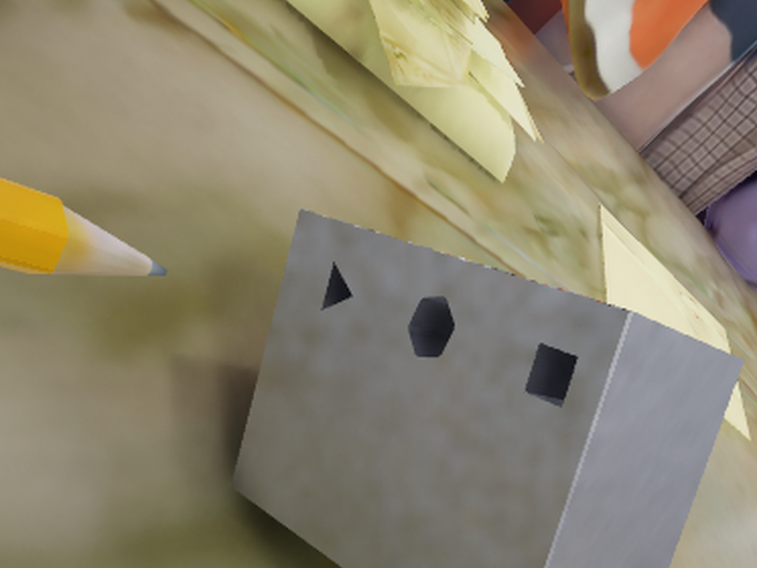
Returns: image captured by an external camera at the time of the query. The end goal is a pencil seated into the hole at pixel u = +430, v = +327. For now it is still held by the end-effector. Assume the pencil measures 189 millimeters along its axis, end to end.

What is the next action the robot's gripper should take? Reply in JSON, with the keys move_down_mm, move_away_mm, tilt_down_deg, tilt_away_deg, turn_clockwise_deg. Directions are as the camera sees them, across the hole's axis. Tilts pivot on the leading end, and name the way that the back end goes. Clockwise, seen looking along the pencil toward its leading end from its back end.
{"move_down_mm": -1.8, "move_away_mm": -9.8, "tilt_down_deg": 2, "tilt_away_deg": 8, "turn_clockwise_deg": 0}

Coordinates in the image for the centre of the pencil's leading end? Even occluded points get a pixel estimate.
(164, 272)

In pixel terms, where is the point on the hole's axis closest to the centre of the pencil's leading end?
(213, 267)

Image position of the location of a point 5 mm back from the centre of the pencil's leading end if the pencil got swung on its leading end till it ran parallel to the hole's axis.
(111, 258)

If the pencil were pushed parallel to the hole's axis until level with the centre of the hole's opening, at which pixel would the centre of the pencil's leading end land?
(382, 327)

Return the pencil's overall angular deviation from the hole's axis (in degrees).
8.1°
